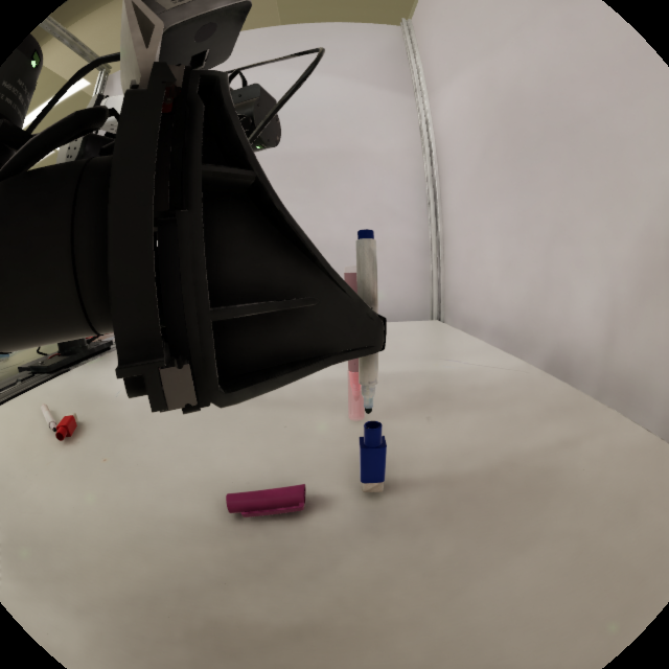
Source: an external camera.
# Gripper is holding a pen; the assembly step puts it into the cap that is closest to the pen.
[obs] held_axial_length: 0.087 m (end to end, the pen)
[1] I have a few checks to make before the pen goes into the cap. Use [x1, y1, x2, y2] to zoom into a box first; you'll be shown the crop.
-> [320, 340, 430, 450]
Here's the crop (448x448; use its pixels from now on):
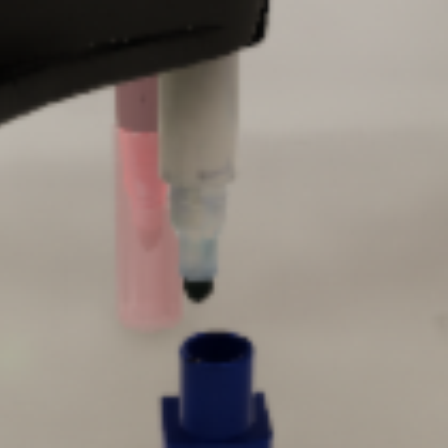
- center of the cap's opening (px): [216, 347]
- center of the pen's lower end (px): [198, 301]
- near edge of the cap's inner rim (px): [217, 363]
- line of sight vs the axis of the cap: 60°
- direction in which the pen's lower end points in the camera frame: [0.03, 0.99, 0.12]
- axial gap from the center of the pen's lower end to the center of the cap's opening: 5 mm
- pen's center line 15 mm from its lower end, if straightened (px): [197, 185]
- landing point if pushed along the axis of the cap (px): [198, 338]
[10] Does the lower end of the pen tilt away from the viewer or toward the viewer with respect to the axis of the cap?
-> toward
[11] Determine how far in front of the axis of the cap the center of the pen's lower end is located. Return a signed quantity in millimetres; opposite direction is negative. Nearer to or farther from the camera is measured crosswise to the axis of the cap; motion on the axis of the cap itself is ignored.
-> -2
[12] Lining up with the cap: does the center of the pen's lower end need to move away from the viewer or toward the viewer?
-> toward
